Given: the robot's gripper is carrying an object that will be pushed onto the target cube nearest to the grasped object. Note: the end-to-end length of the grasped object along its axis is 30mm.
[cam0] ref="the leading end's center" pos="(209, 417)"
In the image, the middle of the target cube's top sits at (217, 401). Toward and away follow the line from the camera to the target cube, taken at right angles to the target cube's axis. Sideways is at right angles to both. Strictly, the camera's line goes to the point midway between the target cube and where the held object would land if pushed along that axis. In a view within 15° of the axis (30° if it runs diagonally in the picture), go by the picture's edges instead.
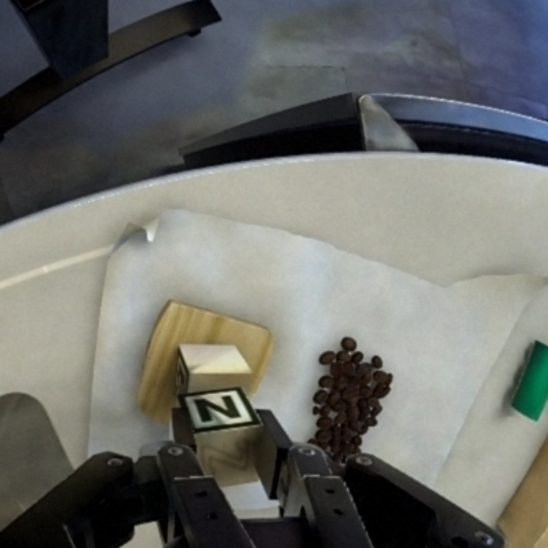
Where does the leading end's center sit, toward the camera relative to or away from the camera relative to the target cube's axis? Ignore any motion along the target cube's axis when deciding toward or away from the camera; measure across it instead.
Away
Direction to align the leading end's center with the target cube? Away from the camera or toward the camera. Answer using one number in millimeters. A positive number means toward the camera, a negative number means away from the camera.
4.3
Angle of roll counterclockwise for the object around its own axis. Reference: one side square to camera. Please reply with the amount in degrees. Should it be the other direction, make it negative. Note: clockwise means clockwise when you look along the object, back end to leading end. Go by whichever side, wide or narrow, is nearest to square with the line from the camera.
-15
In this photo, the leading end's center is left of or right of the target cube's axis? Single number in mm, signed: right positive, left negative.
-6.1
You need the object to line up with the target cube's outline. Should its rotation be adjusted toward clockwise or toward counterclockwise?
It should be adjusted toward clockwise.
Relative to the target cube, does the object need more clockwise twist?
Yes.
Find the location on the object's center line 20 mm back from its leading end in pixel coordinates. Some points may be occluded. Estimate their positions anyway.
(219, 444)
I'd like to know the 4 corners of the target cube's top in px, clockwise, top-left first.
(187, 371), (253, 372), (243, 427), (182, 428)
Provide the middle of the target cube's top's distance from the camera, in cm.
18.9 cm
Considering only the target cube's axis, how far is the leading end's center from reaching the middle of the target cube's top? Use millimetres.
4.0 mm
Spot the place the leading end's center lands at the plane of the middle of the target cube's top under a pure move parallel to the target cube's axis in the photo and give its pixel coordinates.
(207, 413)
